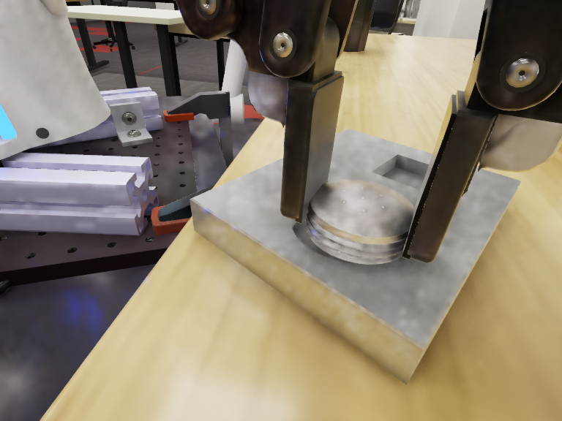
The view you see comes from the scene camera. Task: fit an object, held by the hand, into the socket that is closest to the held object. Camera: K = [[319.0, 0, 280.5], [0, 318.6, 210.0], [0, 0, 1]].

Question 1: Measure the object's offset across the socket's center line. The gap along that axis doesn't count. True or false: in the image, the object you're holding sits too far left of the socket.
False
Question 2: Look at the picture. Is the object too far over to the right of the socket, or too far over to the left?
right
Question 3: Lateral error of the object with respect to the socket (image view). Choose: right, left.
Right
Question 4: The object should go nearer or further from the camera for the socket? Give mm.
Further, 7.1 mm.
